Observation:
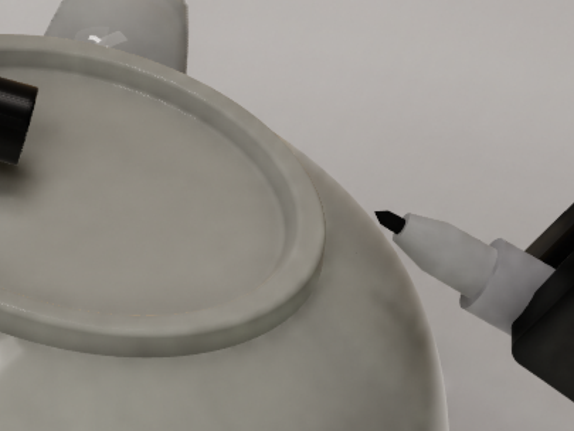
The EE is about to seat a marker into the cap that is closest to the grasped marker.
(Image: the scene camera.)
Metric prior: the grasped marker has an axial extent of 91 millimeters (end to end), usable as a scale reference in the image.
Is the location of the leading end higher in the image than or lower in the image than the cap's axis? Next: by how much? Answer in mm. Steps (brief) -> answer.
Leading end at (374, 211), cap at (28, 126)
Gap along the axis ≈ 44.2 mm
Pushed straight in, it lands at (30, 118)
Its miss has a component of 9.0 px toward the top of the picture
Scale that way ≈ 8.06 px/mm
Offset = 9.0 / 8.06 = 1.1 mm
So: 1.1 mm higher

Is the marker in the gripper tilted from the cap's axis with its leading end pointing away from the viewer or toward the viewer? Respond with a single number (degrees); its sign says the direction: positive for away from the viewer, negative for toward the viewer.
-13

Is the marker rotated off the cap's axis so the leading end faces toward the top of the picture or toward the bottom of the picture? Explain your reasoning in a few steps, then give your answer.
Leading end at (374, 211)
20 mm back along its center line: (508, 288)
If it were straight, that would be at (529, 253)
The difference has a component of 39.3 px toward the bottom of the picture
At about 8.04 px/mm, that's 39.3 / 8.04 = 4.9 mm
Its back end leans asin(4.9 / 20) = 14° that way, so its leading end points toward the top of the picture
So: up

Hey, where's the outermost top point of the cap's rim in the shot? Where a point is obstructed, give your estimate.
(36, 97)

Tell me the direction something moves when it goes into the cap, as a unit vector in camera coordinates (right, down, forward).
[-0.96, -0.26, 0.02]

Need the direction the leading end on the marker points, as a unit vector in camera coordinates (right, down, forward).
[-0.85, -0.49, -0.19]

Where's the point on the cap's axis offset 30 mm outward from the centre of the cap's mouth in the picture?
(262, 190)

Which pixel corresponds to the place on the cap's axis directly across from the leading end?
(372, 220)
